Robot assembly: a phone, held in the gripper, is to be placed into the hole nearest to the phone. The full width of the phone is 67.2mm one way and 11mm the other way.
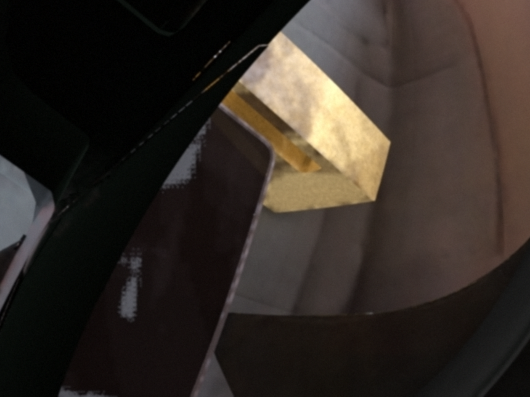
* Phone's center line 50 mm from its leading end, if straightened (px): [148, 207]
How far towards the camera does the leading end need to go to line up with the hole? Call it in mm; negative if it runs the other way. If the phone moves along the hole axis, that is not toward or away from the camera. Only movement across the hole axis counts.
-1.1
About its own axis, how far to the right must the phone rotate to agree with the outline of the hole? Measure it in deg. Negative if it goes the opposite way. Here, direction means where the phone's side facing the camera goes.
-6
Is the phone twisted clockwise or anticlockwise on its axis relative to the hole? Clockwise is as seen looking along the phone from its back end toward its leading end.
Clockwise
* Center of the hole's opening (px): [256, 124]
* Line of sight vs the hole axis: 58 deg
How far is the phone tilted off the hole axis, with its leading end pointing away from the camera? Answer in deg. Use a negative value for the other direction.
6
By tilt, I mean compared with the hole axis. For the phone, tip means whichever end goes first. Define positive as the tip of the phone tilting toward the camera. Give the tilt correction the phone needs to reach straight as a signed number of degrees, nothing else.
6
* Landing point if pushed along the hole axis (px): [221, 100]
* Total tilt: 11 deg
